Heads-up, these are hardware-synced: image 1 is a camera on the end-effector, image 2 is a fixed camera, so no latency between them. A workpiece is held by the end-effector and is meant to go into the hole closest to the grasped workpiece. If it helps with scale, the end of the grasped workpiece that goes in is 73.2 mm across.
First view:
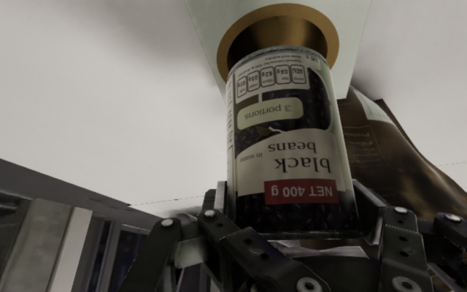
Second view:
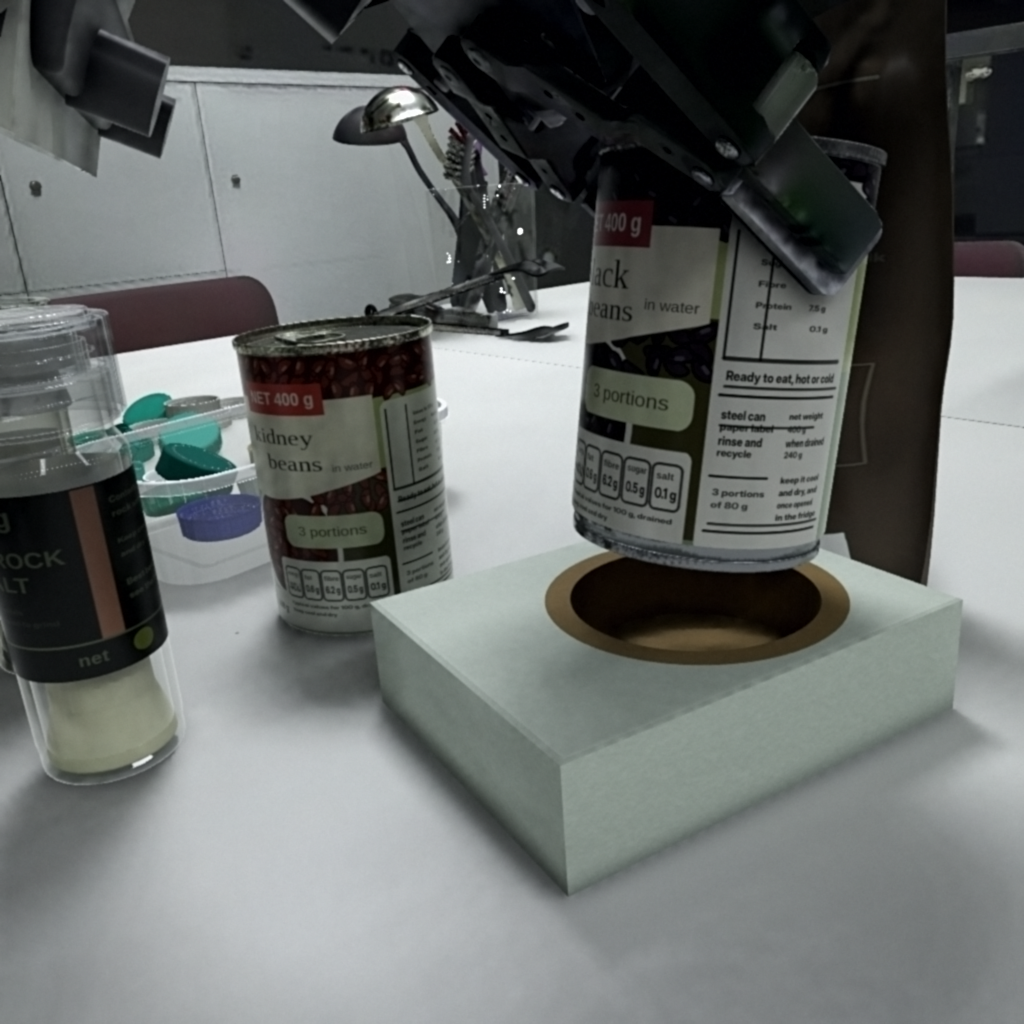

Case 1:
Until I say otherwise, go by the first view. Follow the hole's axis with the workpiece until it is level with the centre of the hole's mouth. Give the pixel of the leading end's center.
(274, 61)

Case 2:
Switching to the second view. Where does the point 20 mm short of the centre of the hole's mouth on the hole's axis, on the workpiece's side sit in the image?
(692, 532)

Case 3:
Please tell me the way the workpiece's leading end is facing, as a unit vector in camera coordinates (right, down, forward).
[-0.06, 0.96, 0.26]

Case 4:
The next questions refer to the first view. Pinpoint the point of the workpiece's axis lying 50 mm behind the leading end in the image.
(282, 145)

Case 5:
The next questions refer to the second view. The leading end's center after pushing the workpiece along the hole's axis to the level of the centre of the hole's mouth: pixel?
(693, 595)

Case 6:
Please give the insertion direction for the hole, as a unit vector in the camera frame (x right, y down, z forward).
[0.07, 0.94, 0.32]

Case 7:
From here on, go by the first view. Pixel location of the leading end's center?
(276, 81)

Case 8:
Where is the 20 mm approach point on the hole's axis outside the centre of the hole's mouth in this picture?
(278, 81)

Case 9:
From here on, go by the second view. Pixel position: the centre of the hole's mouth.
(692, 593)

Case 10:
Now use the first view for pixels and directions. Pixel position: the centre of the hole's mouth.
(275, 61)

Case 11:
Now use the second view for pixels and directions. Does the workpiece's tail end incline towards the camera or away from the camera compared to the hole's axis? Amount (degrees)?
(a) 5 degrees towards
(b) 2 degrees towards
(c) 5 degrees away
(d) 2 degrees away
c

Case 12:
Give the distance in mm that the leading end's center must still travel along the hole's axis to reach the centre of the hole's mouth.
20 mm

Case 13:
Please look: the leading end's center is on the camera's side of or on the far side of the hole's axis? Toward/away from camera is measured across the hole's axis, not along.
Camera's side

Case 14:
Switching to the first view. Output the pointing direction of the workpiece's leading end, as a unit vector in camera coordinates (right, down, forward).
[-0.02, -0.94, 0.35]

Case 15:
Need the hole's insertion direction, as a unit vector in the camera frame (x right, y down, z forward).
[0.00, -0.88, 0.48]

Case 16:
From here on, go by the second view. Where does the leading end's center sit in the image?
(693, 533)

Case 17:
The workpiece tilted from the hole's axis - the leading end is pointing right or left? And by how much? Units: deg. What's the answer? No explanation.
Left, 7 degrees

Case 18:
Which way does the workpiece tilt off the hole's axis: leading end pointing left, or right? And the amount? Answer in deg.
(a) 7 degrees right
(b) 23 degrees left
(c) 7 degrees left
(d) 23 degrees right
c
